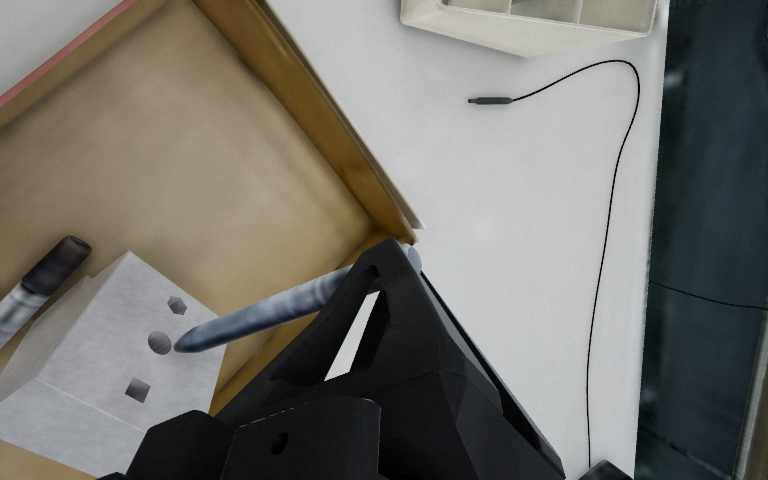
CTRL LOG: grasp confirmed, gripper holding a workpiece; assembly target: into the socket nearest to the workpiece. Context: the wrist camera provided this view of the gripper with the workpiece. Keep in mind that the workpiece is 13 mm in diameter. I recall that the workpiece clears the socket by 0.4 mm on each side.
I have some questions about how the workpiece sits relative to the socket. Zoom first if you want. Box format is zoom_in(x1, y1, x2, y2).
zoom_in(110, 290, 230, 410)
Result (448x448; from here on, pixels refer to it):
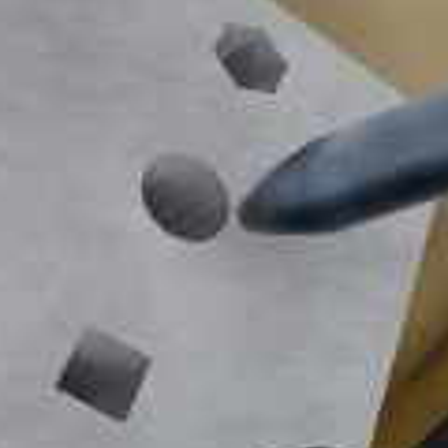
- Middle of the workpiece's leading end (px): [258, 211]
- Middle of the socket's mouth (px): [186, 197]
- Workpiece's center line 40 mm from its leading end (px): [431, 146]
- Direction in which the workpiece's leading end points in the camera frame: [-0.81, 0.34, 0.48]
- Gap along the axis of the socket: 9.0 mm
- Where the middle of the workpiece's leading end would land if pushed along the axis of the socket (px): [214, 240]
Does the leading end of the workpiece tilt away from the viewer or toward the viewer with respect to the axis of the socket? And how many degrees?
Away, 17.6 degrees
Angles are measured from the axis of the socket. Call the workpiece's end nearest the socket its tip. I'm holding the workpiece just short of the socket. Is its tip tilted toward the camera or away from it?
Away from the camera.
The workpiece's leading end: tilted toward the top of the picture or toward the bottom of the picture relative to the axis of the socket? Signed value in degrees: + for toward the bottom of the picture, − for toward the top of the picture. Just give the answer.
-7.7
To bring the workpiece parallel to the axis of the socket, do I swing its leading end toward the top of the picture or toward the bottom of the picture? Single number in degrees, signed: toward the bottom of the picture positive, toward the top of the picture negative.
7.7
